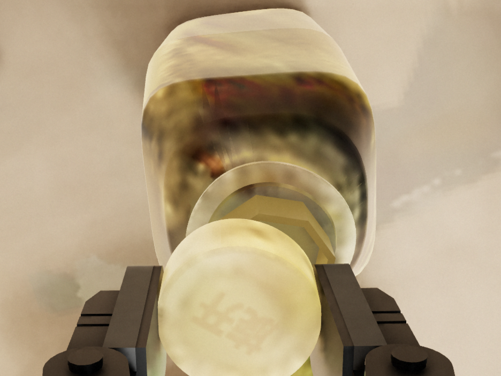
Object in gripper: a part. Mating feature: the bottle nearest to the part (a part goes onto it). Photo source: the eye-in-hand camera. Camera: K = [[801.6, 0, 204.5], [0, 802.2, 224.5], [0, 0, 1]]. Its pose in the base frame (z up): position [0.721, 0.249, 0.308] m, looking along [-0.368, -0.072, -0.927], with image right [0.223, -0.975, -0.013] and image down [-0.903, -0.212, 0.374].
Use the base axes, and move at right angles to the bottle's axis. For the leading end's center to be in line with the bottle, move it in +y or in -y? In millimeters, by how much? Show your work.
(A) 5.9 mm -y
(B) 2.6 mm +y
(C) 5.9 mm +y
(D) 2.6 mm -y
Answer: Move right ≈ 7.0 mm, along [0.34, -0.94, 0.00]
Move away from the camera ≈ -1.9 mm, along [-0.94, -0.34, 0.00]
y: 7.0 × -0.94 + -1.9 × -0.34 = -5.9 mm
Answer: A
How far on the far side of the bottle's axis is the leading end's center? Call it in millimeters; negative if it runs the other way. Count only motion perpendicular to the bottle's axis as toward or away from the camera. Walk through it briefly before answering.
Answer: Leading end at (238, 288), bottle at (272, 271)
Gap along the axis ≈ 2.1 mm
Pushed straight on, it lands at (237, 284)
Its miss has a component of 8.9 px away from the camera
Scale that way ≈ 4.6 px/mm
Offset = 8.9 / 4.6 = 1.9 mm
Answer: 1.9
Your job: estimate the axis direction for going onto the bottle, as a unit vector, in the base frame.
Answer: [0.00, 0.00, -1.00]
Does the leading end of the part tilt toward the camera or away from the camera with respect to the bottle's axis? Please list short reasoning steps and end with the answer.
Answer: Leading end at (238, 288)
10 mm back along its center line: (241, 309)
If it were straight, that would be at (239, 313)
The difference has a component of 3.1 px toward the camera
At about 4.86 px/mm, that's 3.1 / 4.86 = 0.6 mm
Its tail end leans asin(0.6 / 10) = 3° that way, so its leading end points away from the camera
Answer: away
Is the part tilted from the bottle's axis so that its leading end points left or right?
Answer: left
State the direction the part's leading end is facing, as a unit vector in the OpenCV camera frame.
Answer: [-0.01, -0.31, 0.95]
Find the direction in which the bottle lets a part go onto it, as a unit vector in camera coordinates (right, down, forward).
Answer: [0.01, -0.37, 0.93]
